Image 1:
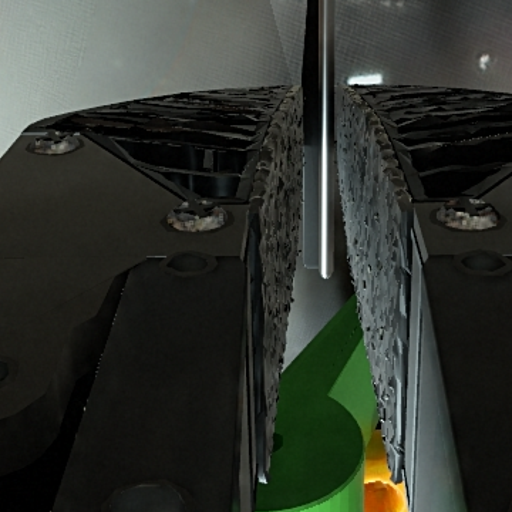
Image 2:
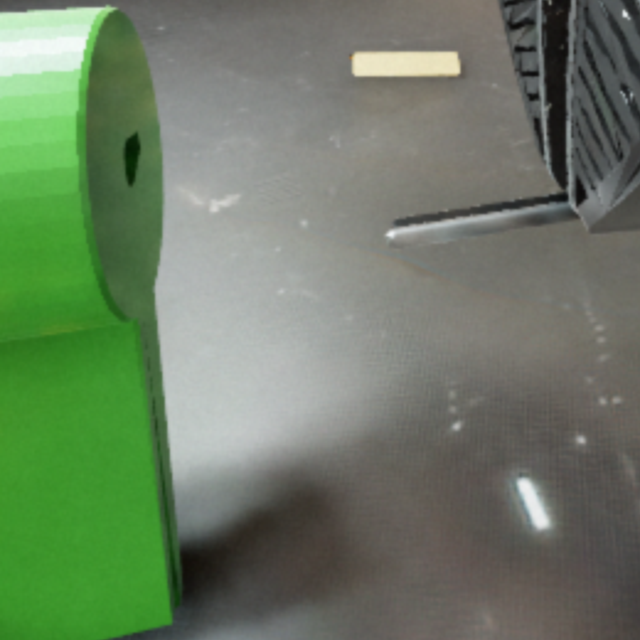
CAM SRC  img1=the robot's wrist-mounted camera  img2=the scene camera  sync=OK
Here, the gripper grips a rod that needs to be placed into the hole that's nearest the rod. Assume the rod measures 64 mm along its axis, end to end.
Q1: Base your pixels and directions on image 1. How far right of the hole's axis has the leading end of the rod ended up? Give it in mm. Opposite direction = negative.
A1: 10.2

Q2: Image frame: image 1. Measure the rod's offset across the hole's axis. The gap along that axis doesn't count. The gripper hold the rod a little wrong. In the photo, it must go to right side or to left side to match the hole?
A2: Left side

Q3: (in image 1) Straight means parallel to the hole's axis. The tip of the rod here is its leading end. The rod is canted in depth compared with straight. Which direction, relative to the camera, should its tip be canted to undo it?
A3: Toward the camera

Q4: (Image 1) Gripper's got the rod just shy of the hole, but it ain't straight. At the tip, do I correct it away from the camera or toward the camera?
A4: Toward

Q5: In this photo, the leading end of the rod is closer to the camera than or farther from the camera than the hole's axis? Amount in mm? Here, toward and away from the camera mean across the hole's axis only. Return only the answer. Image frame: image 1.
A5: 7.2 mm farther

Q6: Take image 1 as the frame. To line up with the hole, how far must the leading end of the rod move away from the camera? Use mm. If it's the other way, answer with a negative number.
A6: -7.2

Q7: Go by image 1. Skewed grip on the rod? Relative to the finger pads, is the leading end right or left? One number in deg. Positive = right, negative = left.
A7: -0.3

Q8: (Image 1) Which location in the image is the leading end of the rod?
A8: [318, 274]

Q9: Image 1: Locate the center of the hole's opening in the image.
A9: [260, 439]

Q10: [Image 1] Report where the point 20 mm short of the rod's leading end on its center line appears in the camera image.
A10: [318, 164]

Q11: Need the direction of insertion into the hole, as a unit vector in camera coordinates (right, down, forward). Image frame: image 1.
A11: [0.04, 0.91, 0.40]

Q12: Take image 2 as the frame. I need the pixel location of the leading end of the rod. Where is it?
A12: [385, 235]

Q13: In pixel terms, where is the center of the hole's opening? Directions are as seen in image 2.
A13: [133, 159]

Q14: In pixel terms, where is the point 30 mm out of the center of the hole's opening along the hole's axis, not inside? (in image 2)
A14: [385, 132]

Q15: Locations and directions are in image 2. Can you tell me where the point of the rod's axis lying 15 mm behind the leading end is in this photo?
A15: [507, 215]

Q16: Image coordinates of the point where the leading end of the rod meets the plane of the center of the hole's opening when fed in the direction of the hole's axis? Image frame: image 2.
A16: [131, 269]

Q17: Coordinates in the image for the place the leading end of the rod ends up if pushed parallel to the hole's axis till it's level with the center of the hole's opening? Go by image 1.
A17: [318, 413]
